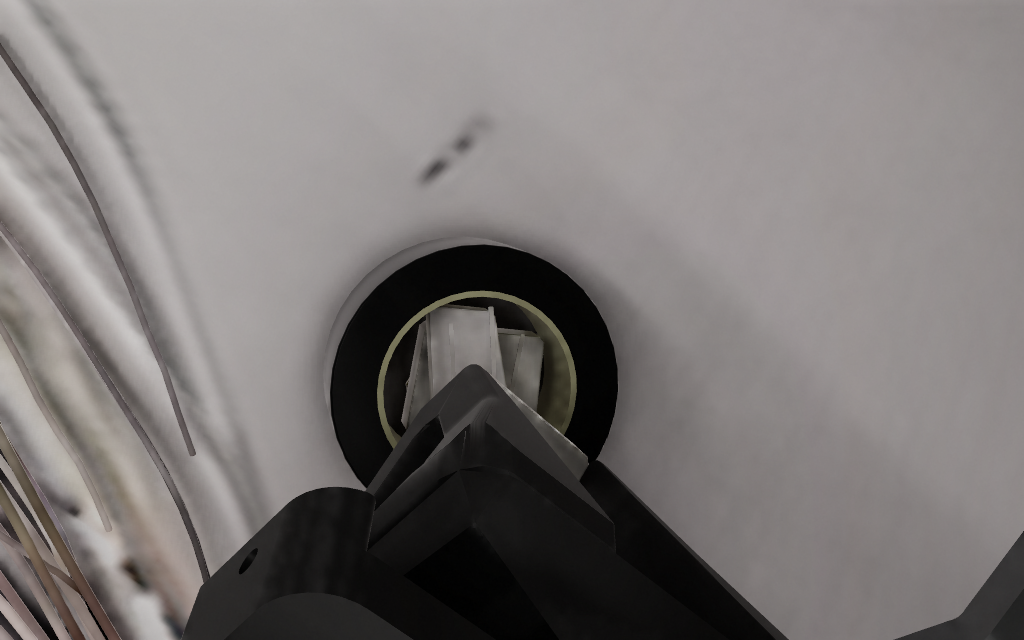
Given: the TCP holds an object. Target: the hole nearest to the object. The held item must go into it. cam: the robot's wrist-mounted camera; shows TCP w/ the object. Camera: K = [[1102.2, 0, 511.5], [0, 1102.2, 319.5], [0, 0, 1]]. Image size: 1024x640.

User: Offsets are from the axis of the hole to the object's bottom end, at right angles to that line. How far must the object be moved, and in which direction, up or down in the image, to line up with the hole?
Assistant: 8 mm up
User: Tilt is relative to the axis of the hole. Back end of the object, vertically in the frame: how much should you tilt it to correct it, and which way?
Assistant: 2.5°, up
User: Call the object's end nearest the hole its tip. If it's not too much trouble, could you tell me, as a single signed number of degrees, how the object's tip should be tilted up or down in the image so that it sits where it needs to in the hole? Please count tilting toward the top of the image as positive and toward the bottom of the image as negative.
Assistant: -2.5°
